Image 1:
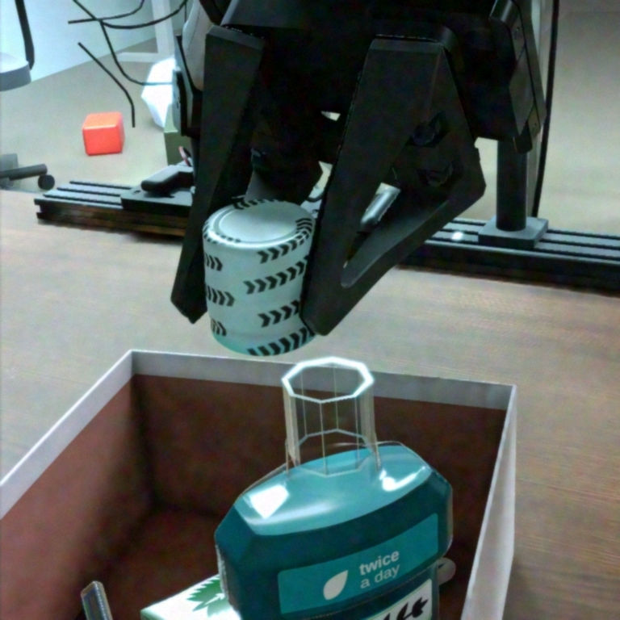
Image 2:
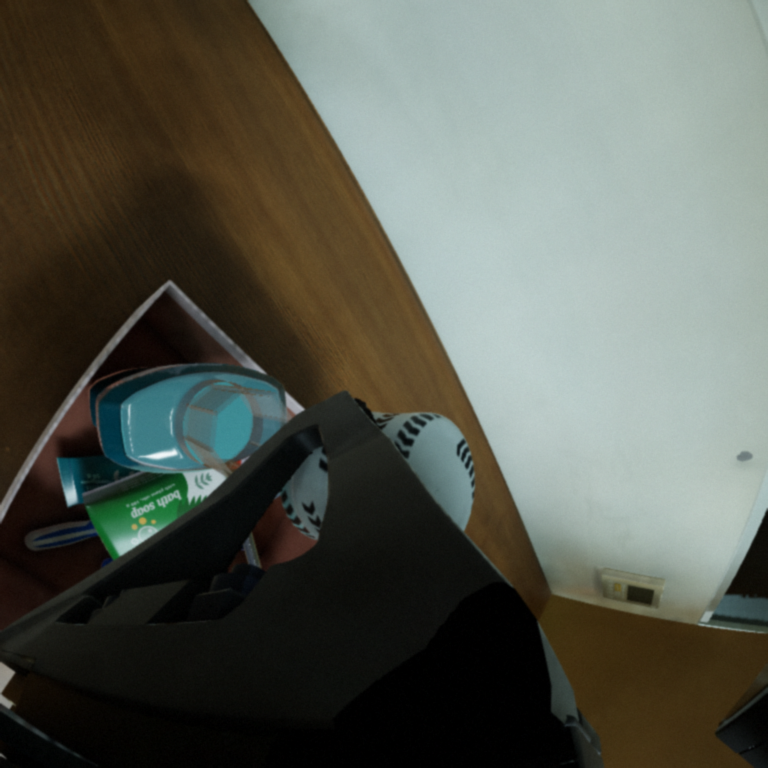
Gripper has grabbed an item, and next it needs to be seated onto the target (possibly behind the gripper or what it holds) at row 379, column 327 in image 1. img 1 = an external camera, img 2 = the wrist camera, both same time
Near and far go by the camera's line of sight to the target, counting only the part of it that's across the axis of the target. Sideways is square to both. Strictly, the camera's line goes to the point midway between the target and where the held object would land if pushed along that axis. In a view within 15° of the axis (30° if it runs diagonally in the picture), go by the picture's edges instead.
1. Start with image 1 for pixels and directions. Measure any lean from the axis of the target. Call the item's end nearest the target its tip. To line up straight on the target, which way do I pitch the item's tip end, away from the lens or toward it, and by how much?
Toward the lens, 7°
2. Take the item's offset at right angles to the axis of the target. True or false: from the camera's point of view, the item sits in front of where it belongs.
False
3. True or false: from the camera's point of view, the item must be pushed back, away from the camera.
False
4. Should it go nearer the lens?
Yes
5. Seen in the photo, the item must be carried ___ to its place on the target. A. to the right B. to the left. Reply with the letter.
A
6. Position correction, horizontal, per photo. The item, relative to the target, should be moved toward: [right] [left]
Right
